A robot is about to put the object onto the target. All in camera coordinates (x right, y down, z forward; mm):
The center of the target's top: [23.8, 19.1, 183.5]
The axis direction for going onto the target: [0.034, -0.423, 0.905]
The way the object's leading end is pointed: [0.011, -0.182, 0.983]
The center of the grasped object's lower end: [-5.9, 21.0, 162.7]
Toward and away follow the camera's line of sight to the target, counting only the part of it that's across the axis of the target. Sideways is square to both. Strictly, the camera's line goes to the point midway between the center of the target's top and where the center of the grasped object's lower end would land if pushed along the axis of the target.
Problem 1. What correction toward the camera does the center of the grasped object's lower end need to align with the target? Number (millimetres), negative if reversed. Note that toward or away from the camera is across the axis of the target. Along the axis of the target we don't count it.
-8.4
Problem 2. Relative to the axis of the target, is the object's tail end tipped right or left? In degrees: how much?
right, 2°
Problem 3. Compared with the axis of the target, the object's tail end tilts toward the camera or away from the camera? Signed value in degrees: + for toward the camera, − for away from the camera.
+14
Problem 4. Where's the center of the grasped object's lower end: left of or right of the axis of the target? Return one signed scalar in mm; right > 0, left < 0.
-28.7
